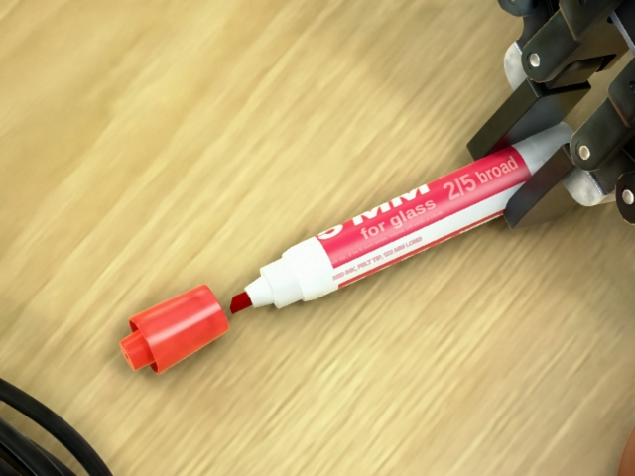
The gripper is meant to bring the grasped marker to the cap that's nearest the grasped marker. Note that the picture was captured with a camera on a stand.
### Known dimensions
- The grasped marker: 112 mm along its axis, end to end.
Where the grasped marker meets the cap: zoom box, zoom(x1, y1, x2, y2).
zoom(180, 250, 320, 390)
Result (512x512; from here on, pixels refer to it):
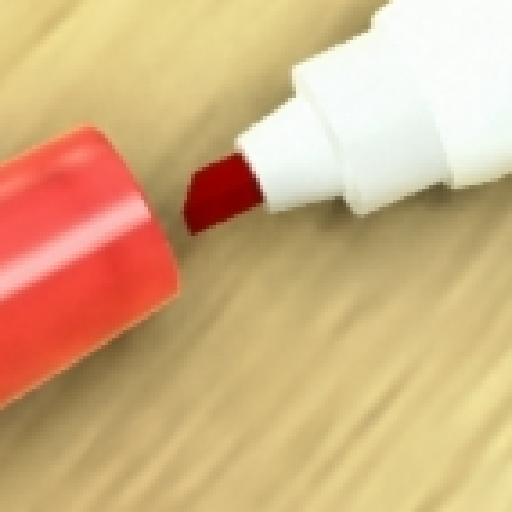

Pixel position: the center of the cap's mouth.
[133, 209]

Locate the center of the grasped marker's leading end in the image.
[181, 216]

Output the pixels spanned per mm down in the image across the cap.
12.9

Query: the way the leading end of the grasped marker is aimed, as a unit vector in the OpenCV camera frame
[-0.90, 0.41, -0.17]

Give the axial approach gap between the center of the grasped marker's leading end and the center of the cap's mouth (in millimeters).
3.4

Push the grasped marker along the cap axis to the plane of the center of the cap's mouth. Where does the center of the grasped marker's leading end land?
[143, 236]

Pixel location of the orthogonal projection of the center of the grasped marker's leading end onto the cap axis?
[170, 188]

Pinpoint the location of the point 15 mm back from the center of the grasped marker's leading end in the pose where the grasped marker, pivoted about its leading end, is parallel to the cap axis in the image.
[346, 125]

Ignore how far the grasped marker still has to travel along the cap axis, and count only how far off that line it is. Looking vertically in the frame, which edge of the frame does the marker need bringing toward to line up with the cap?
The top edge

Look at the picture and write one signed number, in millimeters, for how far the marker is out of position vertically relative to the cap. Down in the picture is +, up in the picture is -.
+2.3 mm

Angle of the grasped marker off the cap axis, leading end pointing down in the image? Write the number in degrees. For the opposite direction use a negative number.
-4.0

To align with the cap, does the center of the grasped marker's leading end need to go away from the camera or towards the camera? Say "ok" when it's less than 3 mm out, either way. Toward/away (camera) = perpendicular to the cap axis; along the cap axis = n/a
ok

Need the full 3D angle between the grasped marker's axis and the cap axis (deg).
5.0
